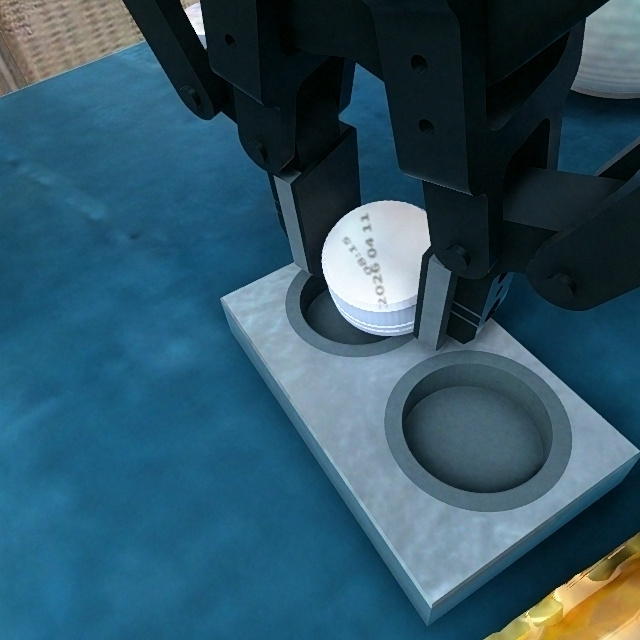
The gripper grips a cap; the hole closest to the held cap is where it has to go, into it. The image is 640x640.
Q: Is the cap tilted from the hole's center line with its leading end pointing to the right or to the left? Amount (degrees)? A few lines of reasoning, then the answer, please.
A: Leading end at (390, 280)
10 mm back along its center line: (387, 263)
If it were straight, that would be at (390, 254)
The difference has a component of 3.0 px to the left
At about 3.88 px/mm, that's 3.0 / 3.88 = 0.8 mm
Its rear end leans asin(0.8 / 10) = 5° that way, so its leading end points to the right
Answer: 5 degrees right
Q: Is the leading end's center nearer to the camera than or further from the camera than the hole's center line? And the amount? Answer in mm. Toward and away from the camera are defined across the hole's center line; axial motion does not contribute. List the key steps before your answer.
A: Leading end at (390, 280), hole at (359, 297)
Gap along the axis ≈ 5.3 mm
Pushed straight in, it lands at (390, 293)
Its miss has a component of 2.1 px further from the camera
Scale that way ≈ 2.62 px/mm
Offset = 2.1 / 2.62 = 0.8 mm
Answer: 0.8 mm further
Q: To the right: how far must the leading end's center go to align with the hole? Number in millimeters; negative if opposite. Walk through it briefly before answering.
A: Leading end at (390, 280), hole at (359, 297)
Gap along the axis ≈ 5.3 mm
Pushed straight in, it lands at (390, 293)
Its miss has a component of 31.5 px to the right
Scale that way ≈ 3.56 px/mm
Offset = 31.5 / 3.56 = 8.8 mm
Answer: -8.8
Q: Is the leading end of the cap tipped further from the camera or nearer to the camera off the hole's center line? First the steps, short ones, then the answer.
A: If it were straight, the cap would be seen about 44° from end-on
It's seen about 28° from end-on
Its rear end leans 44 - 28 = 16° nearer to the camera, so its leading end points further from the camera
Answer: Further
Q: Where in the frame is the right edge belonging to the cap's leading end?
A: (451, 276)
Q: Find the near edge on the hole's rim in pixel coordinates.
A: (359, 345)
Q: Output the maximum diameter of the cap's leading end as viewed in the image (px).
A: 121
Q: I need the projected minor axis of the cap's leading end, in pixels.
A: 106
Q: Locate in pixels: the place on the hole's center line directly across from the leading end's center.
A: (358, 284)
